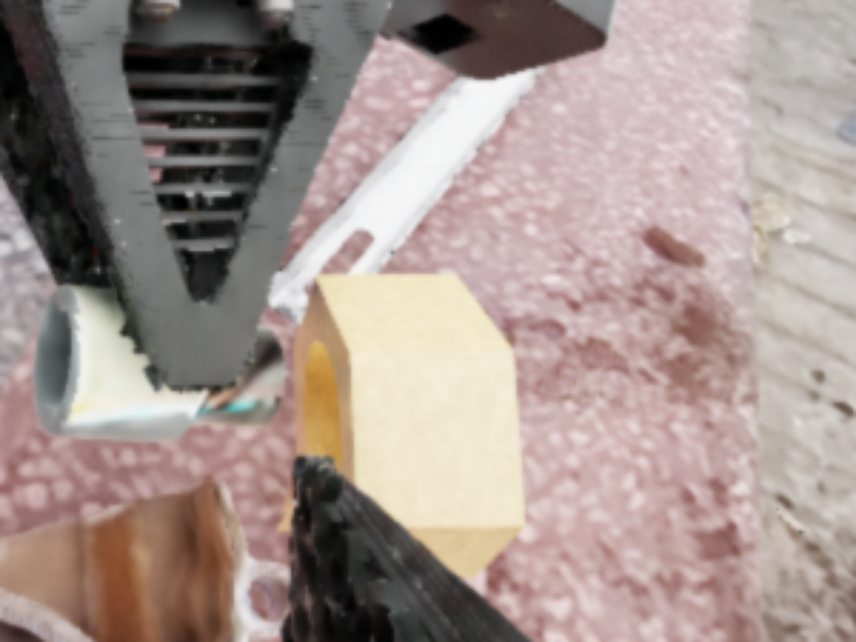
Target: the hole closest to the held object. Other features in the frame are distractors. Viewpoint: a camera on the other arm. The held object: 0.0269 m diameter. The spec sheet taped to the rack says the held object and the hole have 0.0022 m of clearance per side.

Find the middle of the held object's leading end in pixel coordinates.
x=262, y=376

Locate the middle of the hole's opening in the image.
x=320, y=423

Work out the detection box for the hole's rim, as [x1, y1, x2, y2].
[303, 341, 341, 509]

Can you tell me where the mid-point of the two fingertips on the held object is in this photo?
x=165, y=384

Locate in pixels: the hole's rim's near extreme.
x=340, y=425

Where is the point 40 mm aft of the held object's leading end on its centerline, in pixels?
x=67, y=359

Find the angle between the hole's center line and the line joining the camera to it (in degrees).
77 deg

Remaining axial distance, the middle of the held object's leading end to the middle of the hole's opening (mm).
11.0 mm

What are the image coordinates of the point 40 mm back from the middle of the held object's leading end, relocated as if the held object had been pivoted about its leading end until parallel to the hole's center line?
x=56, y=377

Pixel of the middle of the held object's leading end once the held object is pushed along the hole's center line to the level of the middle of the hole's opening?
x=319, y=376

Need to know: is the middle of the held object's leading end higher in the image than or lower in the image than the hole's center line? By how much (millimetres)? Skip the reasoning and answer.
higher, 8.9 mm

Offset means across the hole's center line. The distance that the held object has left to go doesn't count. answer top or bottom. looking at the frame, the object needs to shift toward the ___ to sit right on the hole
bottom

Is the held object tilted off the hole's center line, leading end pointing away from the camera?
yes

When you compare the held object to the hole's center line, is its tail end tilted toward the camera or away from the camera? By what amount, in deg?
toward, 20 deg

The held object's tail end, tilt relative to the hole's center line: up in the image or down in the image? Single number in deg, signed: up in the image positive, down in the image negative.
4

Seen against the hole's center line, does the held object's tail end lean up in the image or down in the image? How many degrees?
up, 4 deg
